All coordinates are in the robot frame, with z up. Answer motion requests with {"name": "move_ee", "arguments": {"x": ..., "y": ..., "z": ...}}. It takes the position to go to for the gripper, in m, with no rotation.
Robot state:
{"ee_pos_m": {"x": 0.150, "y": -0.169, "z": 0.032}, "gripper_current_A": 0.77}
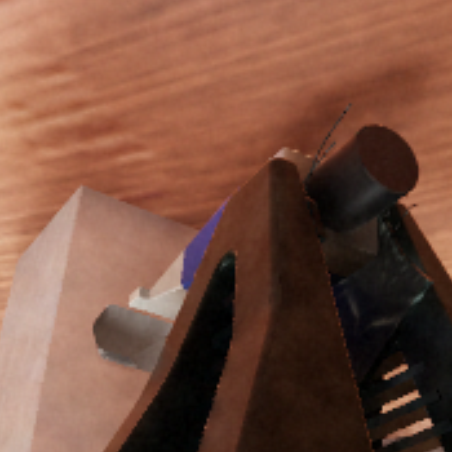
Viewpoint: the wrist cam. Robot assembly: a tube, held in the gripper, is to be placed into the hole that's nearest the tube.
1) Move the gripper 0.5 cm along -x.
{"name": "move_ee", "arguments": {"x": 0.145, "y": -0.169, "z": 0.032}}
